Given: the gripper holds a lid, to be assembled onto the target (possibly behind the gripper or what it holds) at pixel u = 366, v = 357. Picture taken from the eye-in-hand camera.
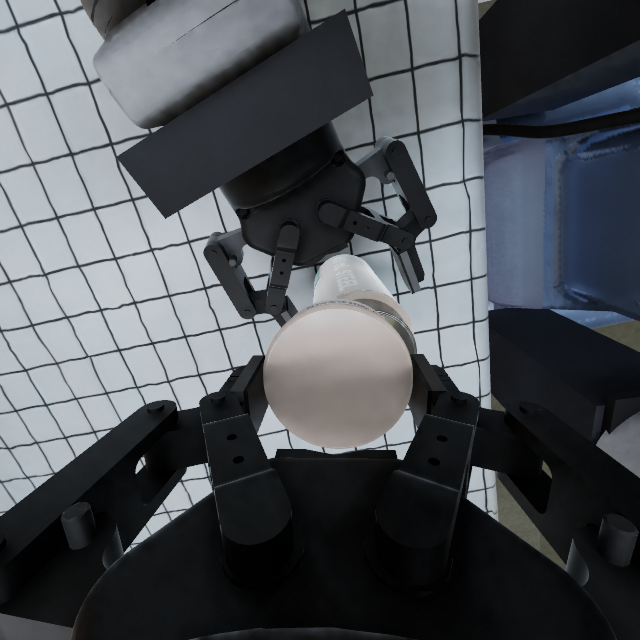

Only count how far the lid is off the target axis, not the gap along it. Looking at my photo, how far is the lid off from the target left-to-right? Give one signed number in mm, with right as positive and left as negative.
-15 mm
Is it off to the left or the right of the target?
left
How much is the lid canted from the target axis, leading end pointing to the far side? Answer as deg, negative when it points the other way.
12
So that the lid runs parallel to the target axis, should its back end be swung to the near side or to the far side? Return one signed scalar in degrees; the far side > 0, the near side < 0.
12
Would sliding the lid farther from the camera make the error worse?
No
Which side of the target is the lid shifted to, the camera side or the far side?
The camera side, 9 mm.
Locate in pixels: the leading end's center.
(337, 362)
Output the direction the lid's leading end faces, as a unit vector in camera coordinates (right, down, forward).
[0.06, -0.14, 0.99]
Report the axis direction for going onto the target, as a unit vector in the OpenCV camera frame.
[0.00, -0.34, 0.94]
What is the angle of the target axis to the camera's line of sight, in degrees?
27°
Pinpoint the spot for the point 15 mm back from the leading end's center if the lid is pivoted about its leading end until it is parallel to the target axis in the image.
(339, 377)
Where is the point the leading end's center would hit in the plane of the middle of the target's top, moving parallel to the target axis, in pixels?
(336, 348)
